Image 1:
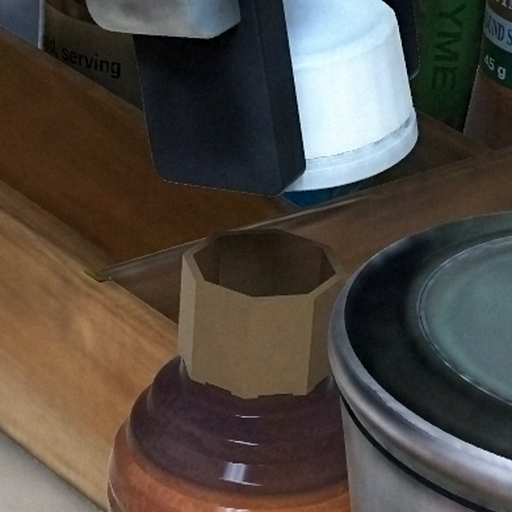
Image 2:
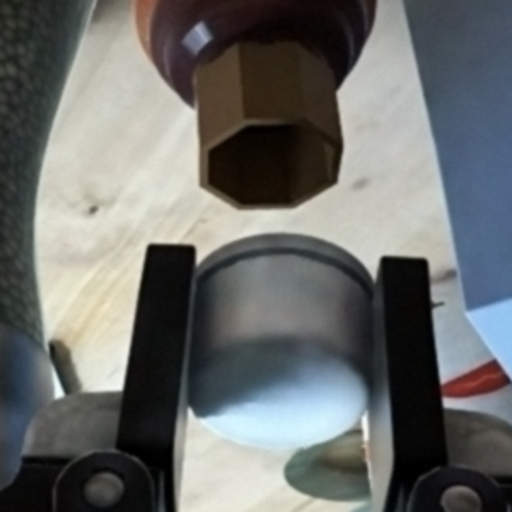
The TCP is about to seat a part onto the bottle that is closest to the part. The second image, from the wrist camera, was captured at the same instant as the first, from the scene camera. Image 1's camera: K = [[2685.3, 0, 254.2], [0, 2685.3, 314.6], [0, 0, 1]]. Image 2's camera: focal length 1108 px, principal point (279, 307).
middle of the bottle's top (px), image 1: (264, 264)
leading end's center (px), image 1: (315, 145)
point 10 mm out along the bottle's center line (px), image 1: (268, 204)
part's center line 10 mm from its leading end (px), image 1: (306, 82)
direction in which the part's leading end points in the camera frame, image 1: [0.13, 0.87, 0.47]
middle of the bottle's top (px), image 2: (270, 166)
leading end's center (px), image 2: (281, 299)
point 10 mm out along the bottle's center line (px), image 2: (275, 216)
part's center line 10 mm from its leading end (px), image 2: (280, 349)
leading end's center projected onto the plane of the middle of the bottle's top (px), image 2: (271, 192)
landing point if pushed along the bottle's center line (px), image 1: (304, 275)
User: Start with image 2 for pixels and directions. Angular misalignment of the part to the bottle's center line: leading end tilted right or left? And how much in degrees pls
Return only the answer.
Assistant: 5° right
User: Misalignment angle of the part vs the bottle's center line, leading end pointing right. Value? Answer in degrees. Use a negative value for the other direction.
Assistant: 5
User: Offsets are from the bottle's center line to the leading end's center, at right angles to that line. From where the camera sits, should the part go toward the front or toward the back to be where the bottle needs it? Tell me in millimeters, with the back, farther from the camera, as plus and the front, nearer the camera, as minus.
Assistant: -6.7 mm
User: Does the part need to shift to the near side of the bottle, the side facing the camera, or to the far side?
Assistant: near
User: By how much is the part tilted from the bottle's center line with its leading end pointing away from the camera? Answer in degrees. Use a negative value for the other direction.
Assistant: 10
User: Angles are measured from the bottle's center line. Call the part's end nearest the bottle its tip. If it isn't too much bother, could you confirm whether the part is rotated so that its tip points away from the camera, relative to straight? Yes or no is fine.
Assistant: Yes
